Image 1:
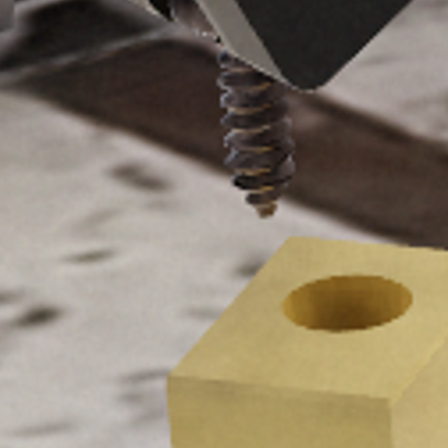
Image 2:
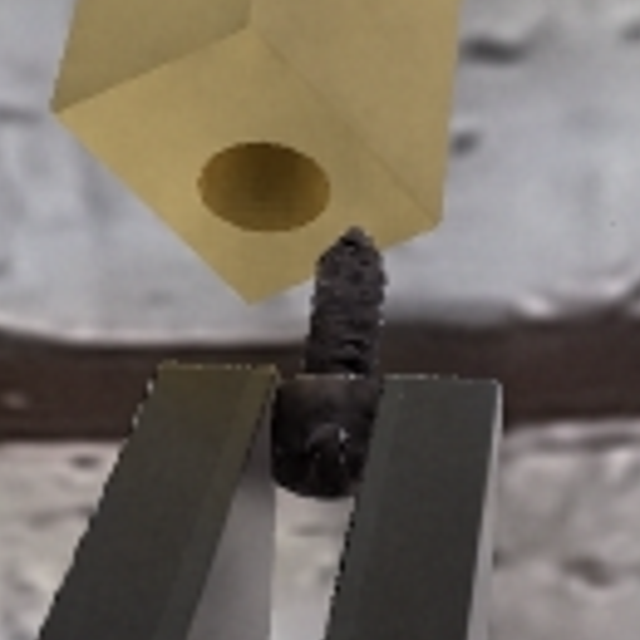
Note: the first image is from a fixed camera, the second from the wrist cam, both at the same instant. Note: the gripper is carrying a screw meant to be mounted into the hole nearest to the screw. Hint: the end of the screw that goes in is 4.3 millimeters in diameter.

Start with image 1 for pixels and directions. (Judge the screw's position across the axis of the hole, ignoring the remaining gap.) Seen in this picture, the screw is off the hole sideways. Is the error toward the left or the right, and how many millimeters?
Toward the left, 4.6 mm

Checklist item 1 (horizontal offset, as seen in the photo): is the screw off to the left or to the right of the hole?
Left

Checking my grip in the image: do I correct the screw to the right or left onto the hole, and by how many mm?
Right, 4.6 mm

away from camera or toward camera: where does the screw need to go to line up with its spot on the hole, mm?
toward camera, 4.3 mm

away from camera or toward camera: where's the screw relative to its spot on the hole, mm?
away from camera, 4.3 mm
